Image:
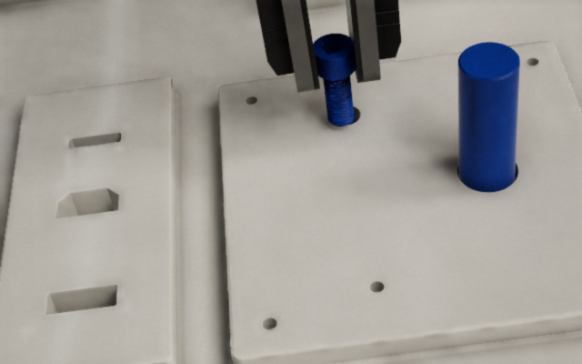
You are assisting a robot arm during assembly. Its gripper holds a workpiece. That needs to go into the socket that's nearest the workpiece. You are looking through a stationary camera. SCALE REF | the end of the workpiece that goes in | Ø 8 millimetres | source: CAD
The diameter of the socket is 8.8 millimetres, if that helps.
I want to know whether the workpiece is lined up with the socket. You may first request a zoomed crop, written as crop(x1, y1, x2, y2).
crop(280, 30, 400, 150)
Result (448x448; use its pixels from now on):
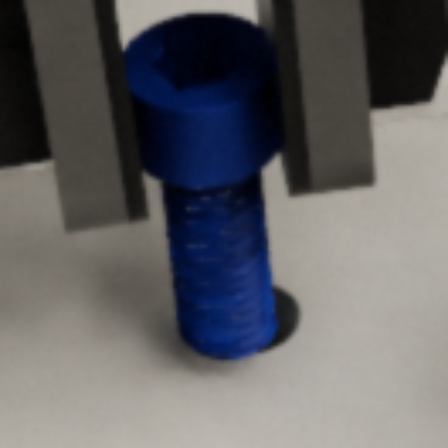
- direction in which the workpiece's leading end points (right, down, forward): [0.11, 0.71, 0.70]
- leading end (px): (227, 329)
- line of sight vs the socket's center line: 48°
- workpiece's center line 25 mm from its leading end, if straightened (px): (202, 93)
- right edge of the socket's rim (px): (298, 311)
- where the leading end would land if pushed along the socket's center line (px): (229, 344)
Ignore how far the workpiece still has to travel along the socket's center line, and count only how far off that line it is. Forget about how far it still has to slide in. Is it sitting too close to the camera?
Yes
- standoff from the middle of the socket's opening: 1.6 mm
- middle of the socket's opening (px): (245, 317)
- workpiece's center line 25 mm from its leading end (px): (201, 91)
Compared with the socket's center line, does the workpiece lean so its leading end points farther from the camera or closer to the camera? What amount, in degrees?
closer, 1°
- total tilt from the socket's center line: 1°
